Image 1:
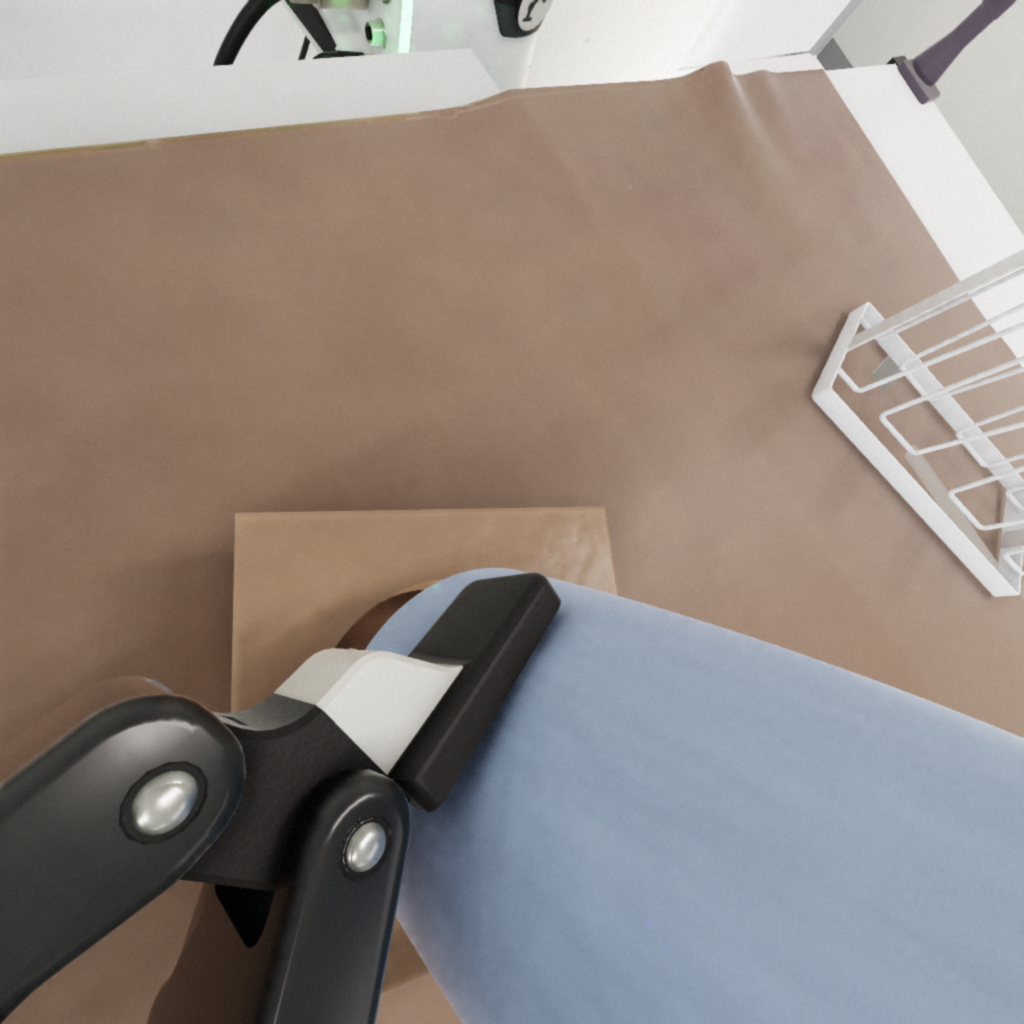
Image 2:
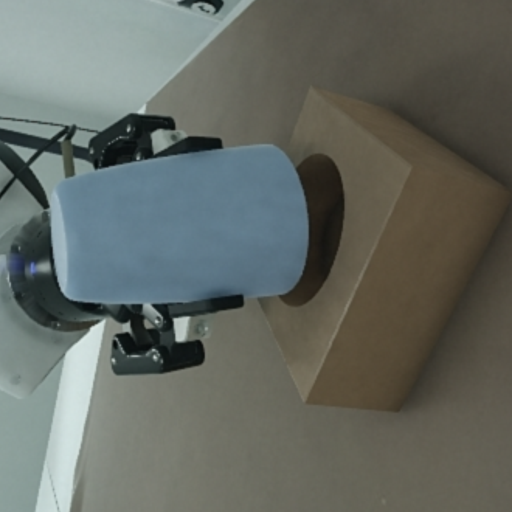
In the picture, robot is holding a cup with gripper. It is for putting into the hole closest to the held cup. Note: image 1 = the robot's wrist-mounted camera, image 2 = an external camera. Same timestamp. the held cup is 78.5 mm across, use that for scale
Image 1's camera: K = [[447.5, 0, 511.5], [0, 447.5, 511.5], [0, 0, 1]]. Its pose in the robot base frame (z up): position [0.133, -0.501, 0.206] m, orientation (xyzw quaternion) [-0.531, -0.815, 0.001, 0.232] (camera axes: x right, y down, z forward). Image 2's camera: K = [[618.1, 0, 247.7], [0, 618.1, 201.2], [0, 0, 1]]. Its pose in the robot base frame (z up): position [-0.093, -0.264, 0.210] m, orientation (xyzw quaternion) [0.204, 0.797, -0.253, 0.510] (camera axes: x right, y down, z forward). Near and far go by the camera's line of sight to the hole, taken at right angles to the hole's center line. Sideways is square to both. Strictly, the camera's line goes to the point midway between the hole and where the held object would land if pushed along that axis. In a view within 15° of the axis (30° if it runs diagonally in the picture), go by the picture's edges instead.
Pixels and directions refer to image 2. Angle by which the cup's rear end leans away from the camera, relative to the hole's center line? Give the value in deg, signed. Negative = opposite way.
-5

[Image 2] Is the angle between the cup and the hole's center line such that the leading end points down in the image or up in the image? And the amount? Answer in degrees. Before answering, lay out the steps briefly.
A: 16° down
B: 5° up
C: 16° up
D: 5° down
Leading end at [271, 219]
50 mm back along its center line: [180, 228]
If it were straight, that would be at [180, 200]
The difference has a component of 27.4 px down in the image
At about 2.03 px/mm, that's 27.4 / 2.03 = 13.5 mm
Its rear end leans asin(13.5 / 50) = 16° that way, so its leading end points up in the image
Answer: C

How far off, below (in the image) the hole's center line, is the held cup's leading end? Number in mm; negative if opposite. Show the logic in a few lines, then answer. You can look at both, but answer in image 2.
Leading end at [271, 219], hole at [303, 229]
Gap along the axis ≈ 21.0 mm
Pushed straight in, it lands at [306, 226]
Its miss has a component of 3.2 px up in the image
Scale that way ≈ 1.86 px/mm
Offset = 3.2 / 1.86 = 1.7 mm
Answer: -1.7

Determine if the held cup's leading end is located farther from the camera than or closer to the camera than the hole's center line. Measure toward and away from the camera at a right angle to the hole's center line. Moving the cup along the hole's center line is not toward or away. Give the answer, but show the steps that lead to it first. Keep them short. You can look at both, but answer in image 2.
Image 2: leading end at [271, 219], hole at [303, 229]
Image 1: leading end at [486, 715], hole at [456, 717]
Let g be the gap along the axis, d the offset away from image 2's camera, and s the offset downward in image 2
s ≈ -1.7 mm
In image 2 it looks 17.2 mm out along the axis: 0.9 g + 0.44 d = 17.2
In image 1 it looks -4.1 mm across the axis (down is positive): 0.87 d + 0.49 s = -4.1
Solving: g = 20.9 mm, d = -3.8 mm
Answer: closer

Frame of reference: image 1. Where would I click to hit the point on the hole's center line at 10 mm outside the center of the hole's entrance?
[465, 722]

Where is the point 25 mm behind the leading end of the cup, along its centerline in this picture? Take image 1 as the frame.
[543, 755]

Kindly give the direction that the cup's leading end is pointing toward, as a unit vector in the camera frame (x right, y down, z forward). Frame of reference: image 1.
[-0.55, 0.03, 0.83]

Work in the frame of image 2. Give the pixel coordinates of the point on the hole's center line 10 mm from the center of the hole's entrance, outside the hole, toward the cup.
[286, 225]

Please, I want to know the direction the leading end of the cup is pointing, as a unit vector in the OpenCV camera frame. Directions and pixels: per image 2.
[0.90, -0.08, 0.42]

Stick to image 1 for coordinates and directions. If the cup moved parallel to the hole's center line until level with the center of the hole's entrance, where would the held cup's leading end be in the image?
[464, 704]

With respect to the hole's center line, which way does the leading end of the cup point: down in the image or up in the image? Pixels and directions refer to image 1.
up
